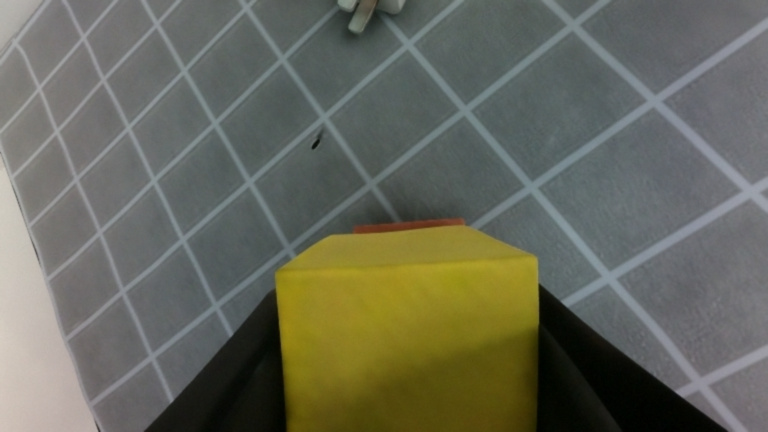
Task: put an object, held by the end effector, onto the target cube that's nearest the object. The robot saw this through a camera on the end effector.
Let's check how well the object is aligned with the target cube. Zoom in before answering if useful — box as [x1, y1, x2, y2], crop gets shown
[220, 92, 560, 432]
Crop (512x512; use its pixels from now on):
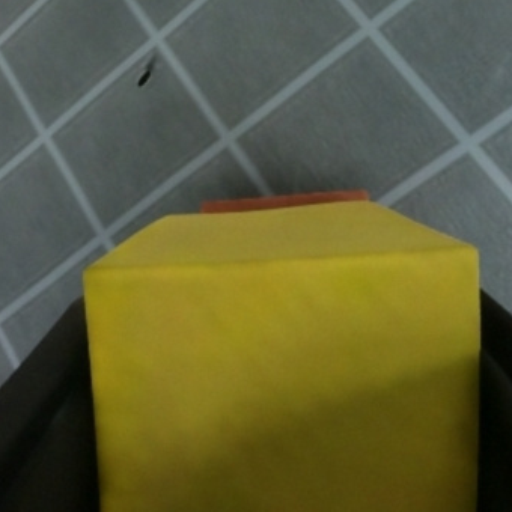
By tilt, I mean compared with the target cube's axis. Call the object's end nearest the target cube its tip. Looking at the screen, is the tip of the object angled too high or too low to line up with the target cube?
Too high
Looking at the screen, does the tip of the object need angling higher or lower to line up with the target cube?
Lower
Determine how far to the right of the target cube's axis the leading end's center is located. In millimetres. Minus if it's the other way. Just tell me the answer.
0.5
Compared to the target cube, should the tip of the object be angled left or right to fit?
Right.
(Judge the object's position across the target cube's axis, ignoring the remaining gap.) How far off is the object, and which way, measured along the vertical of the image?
2.1 mm toward the bottom
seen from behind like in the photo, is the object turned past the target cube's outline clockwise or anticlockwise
clockwise
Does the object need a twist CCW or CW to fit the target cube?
It needs a 2° twist CCW.
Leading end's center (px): (270, 309)
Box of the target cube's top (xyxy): [181, 187, 386, 394]
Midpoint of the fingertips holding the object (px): (273, 322)
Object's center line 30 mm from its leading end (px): (277, 414)
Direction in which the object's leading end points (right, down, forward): [0.04, -0.06, 1.00]
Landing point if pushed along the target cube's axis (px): (278, 302)
